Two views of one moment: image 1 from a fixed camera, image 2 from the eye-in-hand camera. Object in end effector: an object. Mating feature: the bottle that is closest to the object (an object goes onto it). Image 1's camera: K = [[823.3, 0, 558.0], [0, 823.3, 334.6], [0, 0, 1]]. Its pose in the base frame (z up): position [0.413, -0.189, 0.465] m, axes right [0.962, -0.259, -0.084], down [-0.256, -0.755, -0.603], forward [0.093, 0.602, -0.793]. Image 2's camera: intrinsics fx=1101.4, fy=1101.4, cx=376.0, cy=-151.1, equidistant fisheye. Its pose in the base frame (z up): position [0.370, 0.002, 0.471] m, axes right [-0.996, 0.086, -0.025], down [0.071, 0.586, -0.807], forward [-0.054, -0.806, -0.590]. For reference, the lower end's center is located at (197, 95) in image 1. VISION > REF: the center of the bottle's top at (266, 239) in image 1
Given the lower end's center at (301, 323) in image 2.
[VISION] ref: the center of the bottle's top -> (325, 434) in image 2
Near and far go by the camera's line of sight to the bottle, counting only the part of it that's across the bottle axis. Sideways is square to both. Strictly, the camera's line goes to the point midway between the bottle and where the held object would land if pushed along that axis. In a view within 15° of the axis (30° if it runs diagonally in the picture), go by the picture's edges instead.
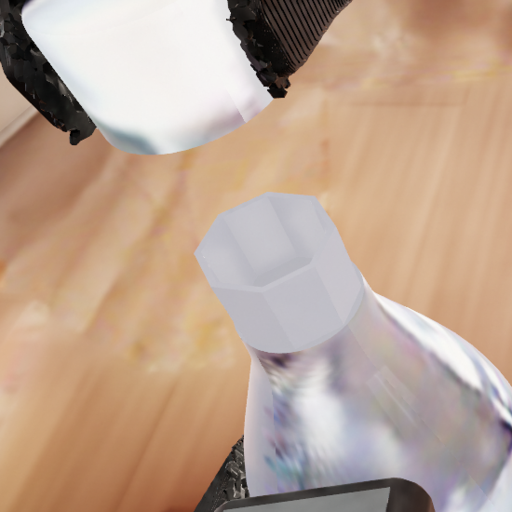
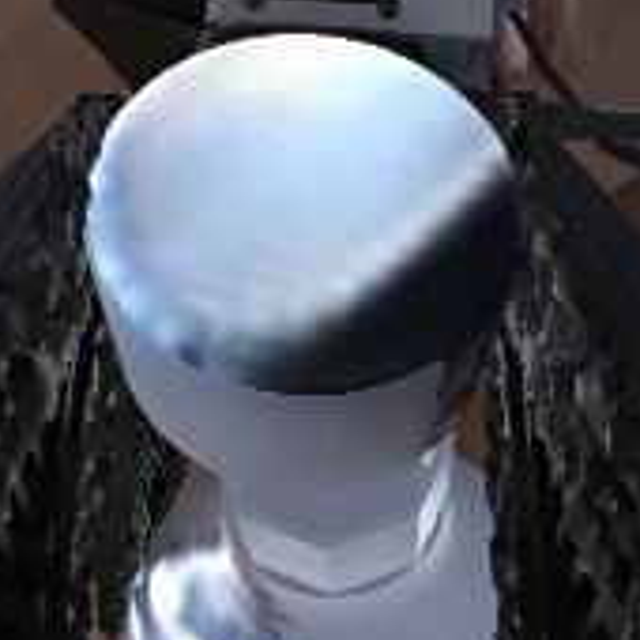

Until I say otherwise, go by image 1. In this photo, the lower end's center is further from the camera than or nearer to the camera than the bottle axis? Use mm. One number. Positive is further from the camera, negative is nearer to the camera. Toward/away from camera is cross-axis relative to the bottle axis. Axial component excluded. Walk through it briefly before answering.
Image 1: lower end at (197, 95), bottle at (266, 239)
Image 2: lower end at (301, 323), bottle at (325, 434)
Let g be the gap along the axis, d the offset away from image 1's camera, and s the offset to the right in image 1
s ≈ 1.1 mm
In image 1 it looks 27.9 mm out along the axis: 0.76 g + 0.65 d = 27.9
In image 2 it looks 10.8 mm out along the axis: 0.4 g - 0.9 d - 0.17 s = 10.8
Solving: g = 34.2 mm, d = 3.0 mm
=> 3.0
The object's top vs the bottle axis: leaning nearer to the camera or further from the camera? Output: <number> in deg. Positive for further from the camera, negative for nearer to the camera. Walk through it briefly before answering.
If it were straight, the object would be seen about 59° from end-on
It's seen about 62° from end-on
Its top leans 62 - 59 = 3° further from the camera, so its lower end points nearer to the camera
=> 3
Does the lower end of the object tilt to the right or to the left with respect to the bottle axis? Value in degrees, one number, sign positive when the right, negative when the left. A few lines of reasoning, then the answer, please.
Lower end at (197, 95)
10 mm back along its center line: (168, 46)
If it were straight, that would be at (172, 46)
The difference has a component of 3.7 px to the left
At about 6.11 px/mm, that's 3.7 / 6.11 = 0.6 mm
Its top leans asin(0.6 / 10) = 3° that way, so its lower end points to the right
=> 3
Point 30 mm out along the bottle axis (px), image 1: (205, 124)
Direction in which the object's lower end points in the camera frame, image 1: [0.16, 0.61, 0.78]
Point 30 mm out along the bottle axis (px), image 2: (305, 315)
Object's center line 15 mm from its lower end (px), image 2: (300, 241)
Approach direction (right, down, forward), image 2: [0.03, 0.81, 0.59]
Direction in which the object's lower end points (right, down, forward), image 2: [-0.05, 0.79, 0.61]
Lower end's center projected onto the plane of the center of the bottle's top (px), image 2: (324, 458)
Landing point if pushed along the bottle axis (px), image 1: (266, 228)
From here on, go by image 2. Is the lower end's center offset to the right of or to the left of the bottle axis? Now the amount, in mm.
0.5 mm left
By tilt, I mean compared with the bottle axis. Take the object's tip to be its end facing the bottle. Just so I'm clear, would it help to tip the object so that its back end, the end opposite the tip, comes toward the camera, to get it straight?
No
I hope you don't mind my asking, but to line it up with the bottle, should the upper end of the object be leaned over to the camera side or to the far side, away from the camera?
Far side
